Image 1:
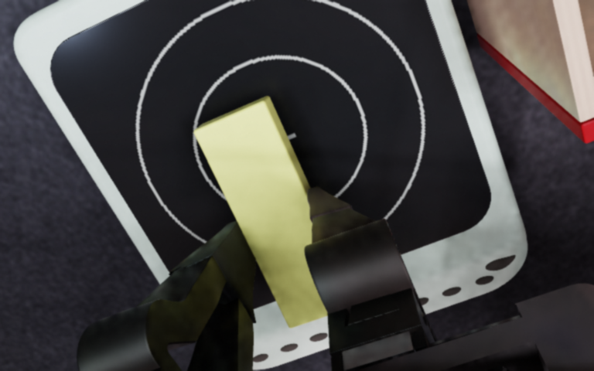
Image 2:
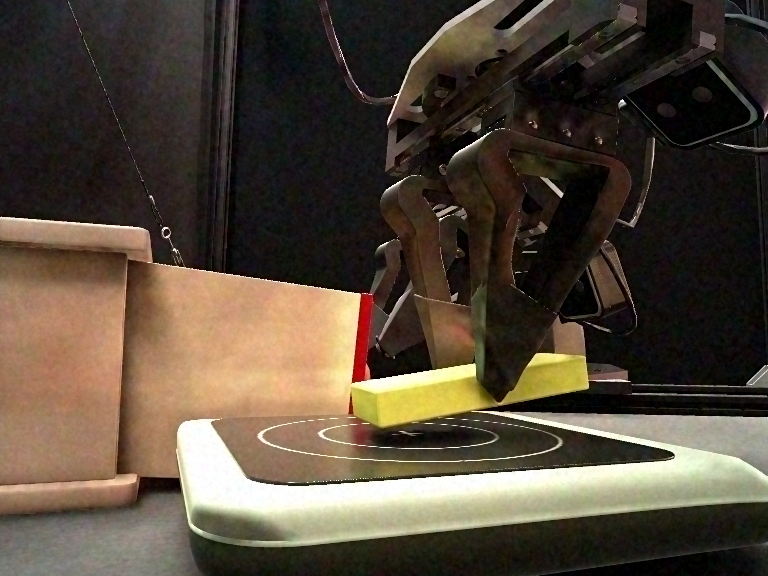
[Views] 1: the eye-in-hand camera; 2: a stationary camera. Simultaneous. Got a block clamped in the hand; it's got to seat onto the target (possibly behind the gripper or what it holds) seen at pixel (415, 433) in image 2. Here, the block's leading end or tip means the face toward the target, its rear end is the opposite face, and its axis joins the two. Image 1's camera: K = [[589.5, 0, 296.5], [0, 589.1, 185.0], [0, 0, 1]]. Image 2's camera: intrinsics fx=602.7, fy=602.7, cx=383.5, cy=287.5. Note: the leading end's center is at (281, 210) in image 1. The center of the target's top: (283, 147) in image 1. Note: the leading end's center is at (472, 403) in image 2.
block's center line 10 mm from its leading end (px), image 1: (278, 220)
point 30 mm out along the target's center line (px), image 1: (280, 181)
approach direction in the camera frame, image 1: [0.01, -0.41, 0.91]
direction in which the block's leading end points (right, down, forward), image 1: [0.09, -0.30, 0.95]
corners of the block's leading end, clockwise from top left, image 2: (353, 417), (545, 382), (590, 388), (379, 429)
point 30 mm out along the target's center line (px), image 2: (415, 346)
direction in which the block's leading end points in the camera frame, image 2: [0.11, 0.99, -0.02]
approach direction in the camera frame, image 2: [-0.01, 1.00, -0.10]
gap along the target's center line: 10.7 mm
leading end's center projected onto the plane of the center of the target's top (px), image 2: (473, 434)
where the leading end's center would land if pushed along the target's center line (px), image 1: (282, 197)
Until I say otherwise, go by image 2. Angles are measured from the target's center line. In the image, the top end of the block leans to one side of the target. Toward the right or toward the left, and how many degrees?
Toward the left, 7°
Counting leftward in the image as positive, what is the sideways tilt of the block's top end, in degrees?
7°
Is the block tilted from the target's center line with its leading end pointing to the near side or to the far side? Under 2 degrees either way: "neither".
far side
